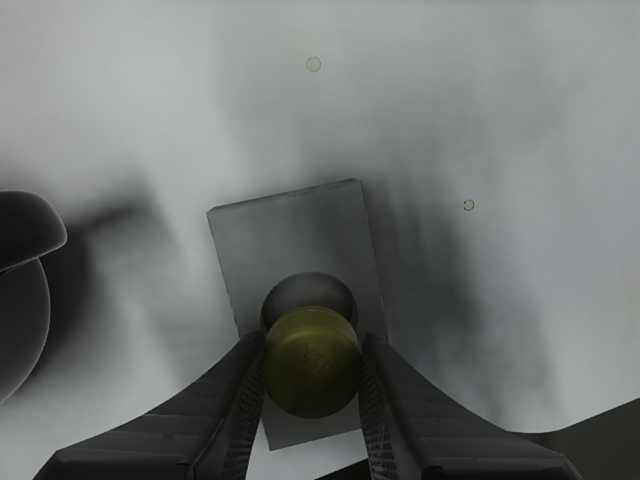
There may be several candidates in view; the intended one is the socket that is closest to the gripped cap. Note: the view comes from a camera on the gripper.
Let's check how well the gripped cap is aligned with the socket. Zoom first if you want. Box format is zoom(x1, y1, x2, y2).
zoom(210, 210, 440, 440)
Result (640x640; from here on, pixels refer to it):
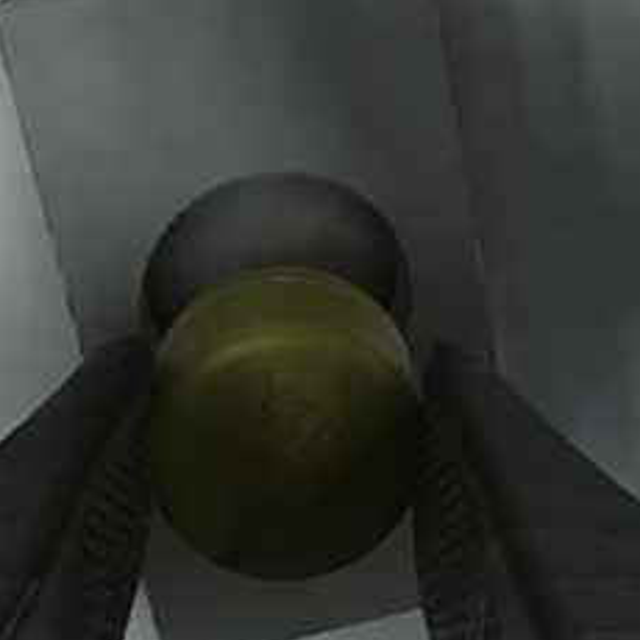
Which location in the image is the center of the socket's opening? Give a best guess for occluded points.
(278, 302)
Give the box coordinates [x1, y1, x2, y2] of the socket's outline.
[140, 171, 412, 427]
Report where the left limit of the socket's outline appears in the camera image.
(142, 329)
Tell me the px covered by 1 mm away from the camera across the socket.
7.4
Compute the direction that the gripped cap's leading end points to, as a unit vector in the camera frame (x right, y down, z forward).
[-0.04, -0.18, 0.98]
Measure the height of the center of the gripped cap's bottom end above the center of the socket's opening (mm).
7 mm
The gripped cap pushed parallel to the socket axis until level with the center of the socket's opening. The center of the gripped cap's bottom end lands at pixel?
(278, 362)
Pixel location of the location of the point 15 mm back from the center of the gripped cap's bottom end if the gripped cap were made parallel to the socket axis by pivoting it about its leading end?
(294, 455)
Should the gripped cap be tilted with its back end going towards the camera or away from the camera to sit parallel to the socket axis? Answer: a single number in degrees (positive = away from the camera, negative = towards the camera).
2
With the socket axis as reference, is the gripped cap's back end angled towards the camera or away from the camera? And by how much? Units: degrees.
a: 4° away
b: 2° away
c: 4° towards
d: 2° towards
d
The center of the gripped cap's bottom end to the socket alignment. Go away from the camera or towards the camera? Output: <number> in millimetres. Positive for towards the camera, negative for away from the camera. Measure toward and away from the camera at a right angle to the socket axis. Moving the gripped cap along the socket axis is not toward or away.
8
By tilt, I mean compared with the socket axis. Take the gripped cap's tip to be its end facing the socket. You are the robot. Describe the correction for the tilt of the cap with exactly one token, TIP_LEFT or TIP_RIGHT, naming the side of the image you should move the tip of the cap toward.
TIP_LEFT
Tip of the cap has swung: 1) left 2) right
2
